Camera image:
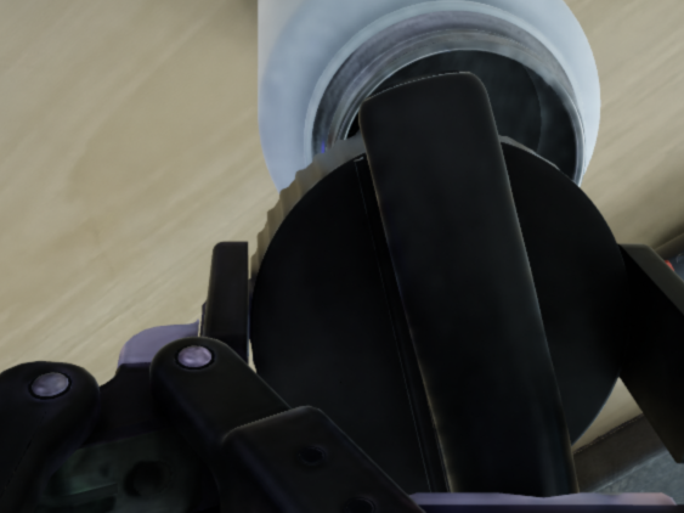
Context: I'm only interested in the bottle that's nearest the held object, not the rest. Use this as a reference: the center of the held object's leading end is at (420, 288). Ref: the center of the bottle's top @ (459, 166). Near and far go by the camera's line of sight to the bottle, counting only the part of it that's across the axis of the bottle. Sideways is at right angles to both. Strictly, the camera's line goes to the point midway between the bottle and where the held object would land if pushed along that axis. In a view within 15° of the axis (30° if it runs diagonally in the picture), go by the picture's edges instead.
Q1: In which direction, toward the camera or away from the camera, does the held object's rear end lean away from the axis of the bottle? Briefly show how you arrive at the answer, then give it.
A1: Leading end at (420, 288)
50 mm back along its center line: (483, 395)
If it were straight, that would be at (481, 451)
The difference has a component of 46.8 px toward the camera
At about 5.79 px/mm, that's 46.8 / 5.79 = 8.1 mm
Its rear end leans asin(8.1 / 50) = 9° that way, so its leading end points away from the camera
=> Toward

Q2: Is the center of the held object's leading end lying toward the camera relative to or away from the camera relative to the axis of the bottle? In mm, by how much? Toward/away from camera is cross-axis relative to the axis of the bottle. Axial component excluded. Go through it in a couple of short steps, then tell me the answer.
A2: Leading end at (420, 288), bottle at (459, 166)
Gap along the axis ≈ 28.8 mm
Pushed straight on, it lands at (398, 229)
Its miss has a component of 30.3 px away from the camera
Scale that way ≈ 4.02 px/mm
Offset = 30.3 / 4.02 = 7.5 mm
=> 7.5 mm away

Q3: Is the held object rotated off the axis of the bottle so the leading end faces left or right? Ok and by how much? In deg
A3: 4 degrees left

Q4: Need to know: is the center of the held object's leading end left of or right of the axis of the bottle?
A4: Left

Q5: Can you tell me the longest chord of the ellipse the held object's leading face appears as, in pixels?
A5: 346

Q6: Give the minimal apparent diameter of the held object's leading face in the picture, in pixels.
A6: 328

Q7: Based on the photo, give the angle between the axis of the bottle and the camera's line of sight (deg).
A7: 24
